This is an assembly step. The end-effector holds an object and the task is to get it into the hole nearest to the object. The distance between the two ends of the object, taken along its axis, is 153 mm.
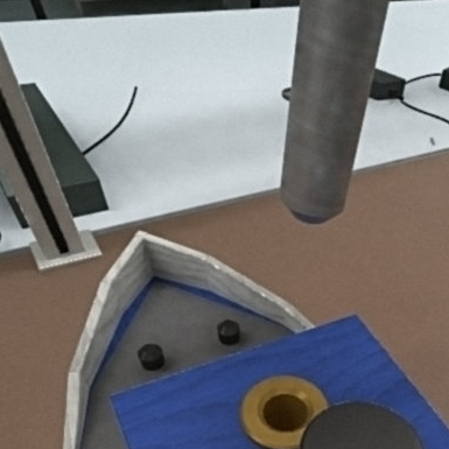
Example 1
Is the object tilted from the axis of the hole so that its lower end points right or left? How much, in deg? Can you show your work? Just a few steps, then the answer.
Lower end at [309, 215]
10 mm back along its center line: [324, 125]
If it were straight, that would be at [316, 128]
The difference has a component of 8.5 px right
At about 9.35 px/mm, that's 8.5 / 9.35 = 0.9 mm
Its back end leans asin(0.9 / 10) = 5° that way, so its lower end points left
So: left, 5 degrees
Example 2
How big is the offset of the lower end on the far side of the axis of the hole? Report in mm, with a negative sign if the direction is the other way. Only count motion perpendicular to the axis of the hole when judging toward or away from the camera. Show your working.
Lower end at [309, 215], hole at [285, 409]
Gap along the axis ≈ 37.4 mm
Pushed straight in, it lands at [297, 394]
Its miss has a component of 15.2 px to the far side
Scale that way ≈ 4.26 px/mm
Offset = 15.2 / 4.26 = 3.6 mm
So: 3.6
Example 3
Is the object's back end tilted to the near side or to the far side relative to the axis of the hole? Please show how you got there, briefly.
Lower end at [309, 215]
10 mm back along its center line: [324, 125]
If it were straight, that would be at [316, 128]
The difference has a component of 4.9 px to the far side
At about 4.26 px/mm, that's 4.9 / 4.26 = 1.2 mm
Its back end leans asin(1.2 / 10) = 7° that way, so its lower end points to the near side
So: far side
